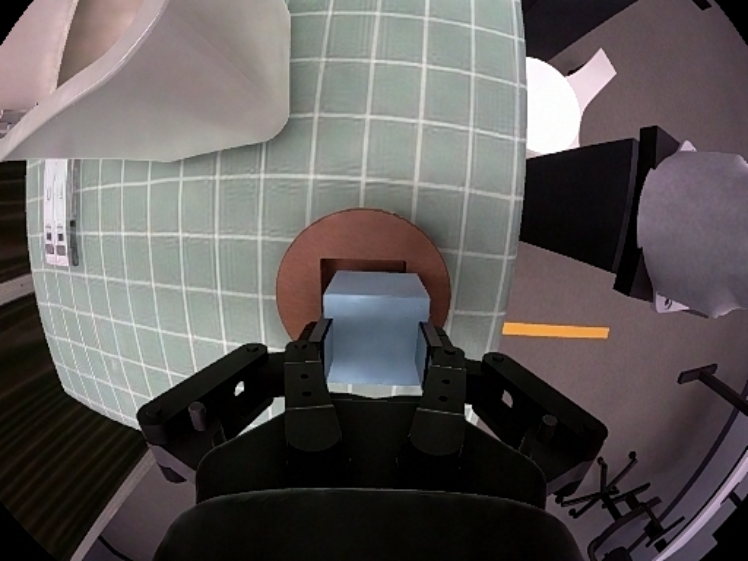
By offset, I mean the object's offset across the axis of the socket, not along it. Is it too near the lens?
No

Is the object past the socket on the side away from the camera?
Yes

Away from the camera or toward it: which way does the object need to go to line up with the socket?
toward

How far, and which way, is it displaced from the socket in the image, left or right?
9 mm right

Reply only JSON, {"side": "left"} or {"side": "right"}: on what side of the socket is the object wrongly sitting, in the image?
{"side": "right"}
